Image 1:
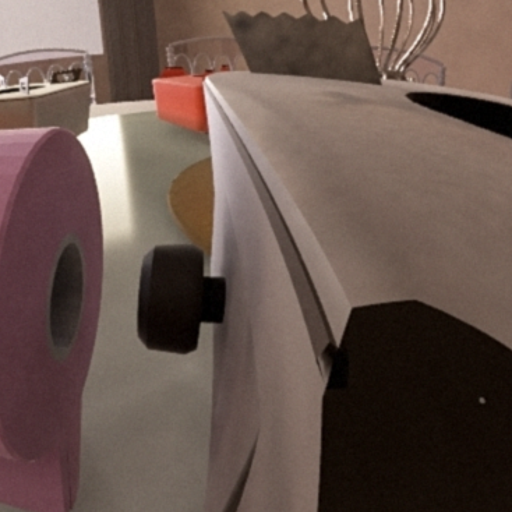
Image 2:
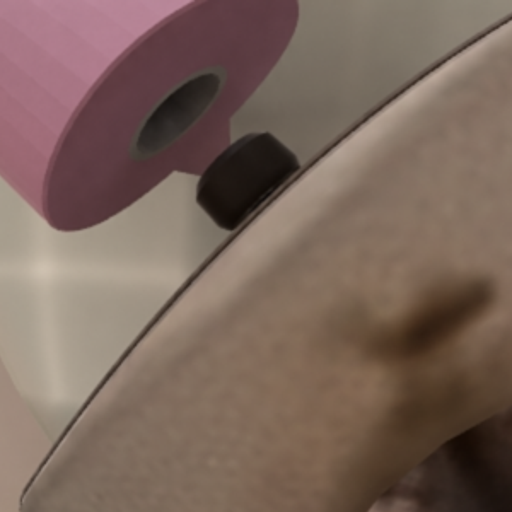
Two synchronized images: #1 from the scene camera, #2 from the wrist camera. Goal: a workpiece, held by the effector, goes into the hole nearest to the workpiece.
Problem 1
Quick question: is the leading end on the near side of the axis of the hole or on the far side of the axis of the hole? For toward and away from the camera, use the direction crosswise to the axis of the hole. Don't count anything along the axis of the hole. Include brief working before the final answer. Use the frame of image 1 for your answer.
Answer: Image 1: leading end at (142, 296), hole at (68, 297)
Image 2: leading end at (226, 160), hole at (178, 114)
Let g be the gap along the axis, d the offset away from image 1's camera, and s the offset downward in image 1
s ≈ -1.5 mm
In image 1 it looks 14.0 mm out along the axis: 0.96 g + 0.28 d = 14.0
In image 2 it looks -0.5 mm across the axis (right is positive): 0.86 d - 0.5 s = -0.5
Solving: g = 15.0 mm, d = -1.5 mm
Final answer: Near side
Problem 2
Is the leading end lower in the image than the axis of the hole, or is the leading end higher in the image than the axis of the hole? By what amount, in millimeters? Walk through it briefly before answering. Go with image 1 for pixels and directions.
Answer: Leading end at (142, 296), hole at (68, 297)
Gap along the axis ≈ 15.0 mm
Pushed straight in, it lands at (67, 290)
Its miss has a component of 7.3 px toward the top of the picture
Scale that way ≈ 4.97 px/mm
Offset = 7.3 / 4.97 = 1.5 mm
Final answer: 1.5 mm higher
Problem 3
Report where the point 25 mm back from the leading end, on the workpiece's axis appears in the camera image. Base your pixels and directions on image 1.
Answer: (272, 301)
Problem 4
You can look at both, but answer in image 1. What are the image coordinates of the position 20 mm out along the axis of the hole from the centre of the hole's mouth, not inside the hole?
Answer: (168, 305)
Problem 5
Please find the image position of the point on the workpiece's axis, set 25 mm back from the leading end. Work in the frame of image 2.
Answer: (314, 248)
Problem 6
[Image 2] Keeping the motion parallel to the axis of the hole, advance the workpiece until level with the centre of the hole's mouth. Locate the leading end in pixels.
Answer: (174, 113)
